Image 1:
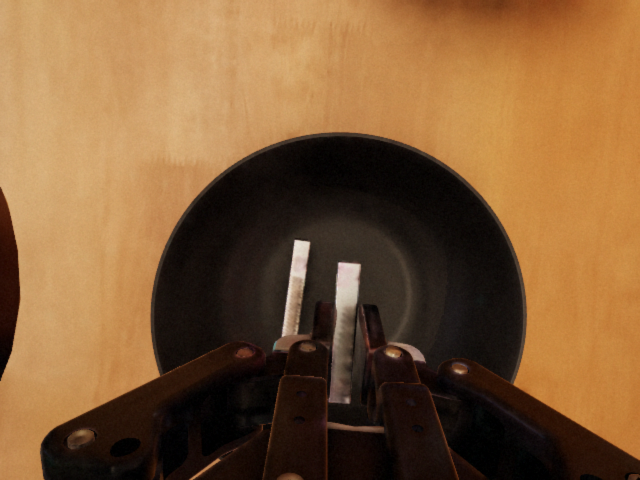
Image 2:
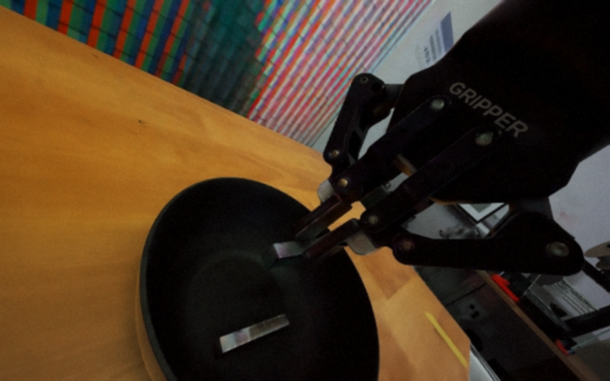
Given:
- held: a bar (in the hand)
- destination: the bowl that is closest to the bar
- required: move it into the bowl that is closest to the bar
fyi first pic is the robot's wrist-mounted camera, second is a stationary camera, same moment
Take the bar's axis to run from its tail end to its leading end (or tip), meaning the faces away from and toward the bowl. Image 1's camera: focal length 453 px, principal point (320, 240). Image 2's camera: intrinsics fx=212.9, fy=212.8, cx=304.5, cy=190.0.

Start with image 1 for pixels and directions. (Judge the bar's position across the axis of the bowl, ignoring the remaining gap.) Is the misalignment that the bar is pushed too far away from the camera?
No

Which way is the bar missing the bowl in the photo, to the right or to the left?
It's missing it to the right.

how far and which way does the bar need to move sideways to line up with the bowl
1.0 mm left

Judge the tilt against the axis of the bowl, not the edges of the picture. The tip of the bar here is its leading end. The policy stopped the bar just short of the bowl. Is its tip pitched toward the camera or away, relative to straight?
Its tip is pitched away from the camera.
